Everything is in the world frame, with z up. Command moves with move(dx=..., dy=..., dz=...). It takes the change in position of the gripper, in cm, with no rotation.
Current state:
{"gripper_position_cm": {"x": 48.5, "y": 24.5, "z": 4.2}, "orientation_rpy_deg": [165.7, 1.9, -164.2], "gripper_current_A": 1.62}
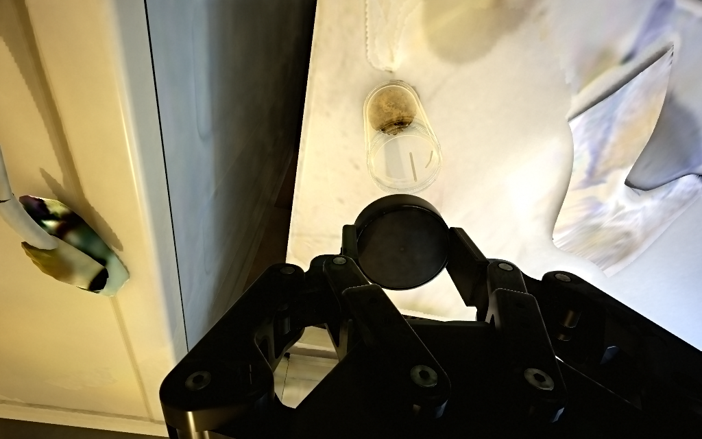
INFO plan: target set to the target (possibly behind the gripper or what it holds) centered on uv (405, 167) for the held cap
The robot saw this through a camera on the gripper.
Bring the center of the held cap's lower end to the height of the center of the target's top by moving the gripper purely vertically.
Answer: move(dx=0.0, dy=0.0, dz=-4.4)
